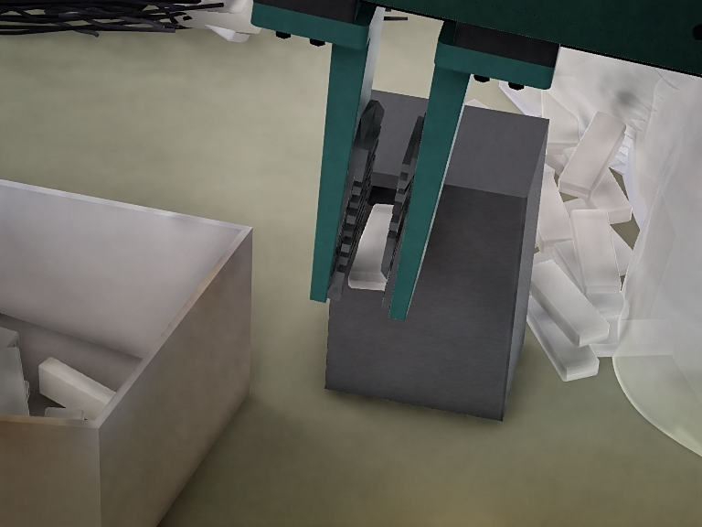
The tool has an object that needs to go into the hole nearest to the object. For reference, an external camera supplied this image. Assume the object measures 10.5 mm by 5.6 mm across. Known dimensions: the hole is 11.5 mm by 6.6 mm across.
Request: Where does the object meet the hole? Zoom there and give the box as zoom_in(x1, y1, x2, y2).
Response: zoom_in(290, 140, 460, 310)
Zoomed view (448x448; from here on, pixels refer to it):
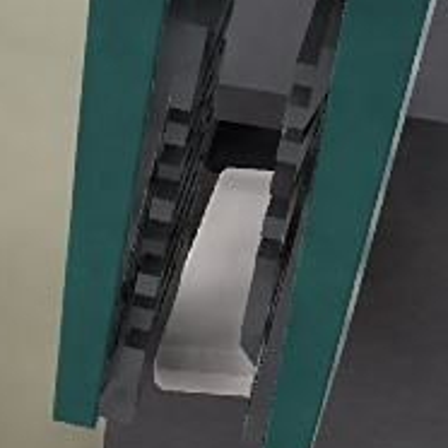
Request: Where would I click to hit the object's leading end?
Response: (275,191)
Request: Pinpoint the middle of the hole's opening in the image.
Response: (262,154)
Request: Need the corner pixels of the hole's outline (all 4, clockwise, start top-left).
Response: (206,117), (322,137), (318,190), (203,170)
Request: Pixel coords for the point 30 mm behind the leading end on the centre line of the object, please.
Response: (211,360)
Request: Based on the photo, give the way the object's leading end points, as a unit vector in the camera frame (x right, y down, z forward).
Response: [0.21, -0.55, 0.81]
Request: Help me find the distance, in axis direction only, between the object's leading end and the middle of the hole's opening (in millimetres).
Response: 1.3 mm
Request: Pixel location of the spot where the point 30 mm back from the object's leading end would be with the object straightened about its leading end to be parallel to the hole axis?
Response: (211,380)
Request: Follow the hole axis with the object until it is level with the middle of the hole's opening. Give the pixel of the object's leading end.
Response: (278,183)
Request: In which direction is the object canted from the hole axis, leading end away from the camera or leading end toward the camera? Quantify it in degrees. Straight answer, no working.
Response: away, 5°
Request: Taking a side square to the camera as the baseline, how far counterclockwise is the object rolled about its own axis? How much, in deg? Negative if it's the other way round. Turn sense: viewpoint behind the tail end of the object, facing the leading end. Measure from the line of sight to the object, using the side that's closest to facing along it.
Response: 20
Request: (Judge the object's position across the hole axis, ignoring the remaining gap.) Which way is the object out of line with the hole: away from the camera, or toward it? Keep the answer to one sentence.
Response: It is out of line away from the camera.
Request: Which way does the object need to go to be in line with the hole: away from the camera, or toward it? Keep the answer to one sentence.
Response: It needs to go toward the camera.
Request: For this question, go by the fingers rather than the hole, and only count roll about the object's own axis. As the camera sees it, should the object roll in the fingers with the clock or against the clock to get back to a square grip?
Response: with the clock
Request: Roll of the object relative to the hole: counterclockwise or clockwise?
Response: counterclockwise
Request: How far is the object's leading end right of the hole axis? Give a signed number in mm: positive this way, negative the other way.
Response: 2.4
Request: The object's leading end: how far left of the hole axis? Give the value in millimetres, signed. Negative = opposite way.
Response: -2.4
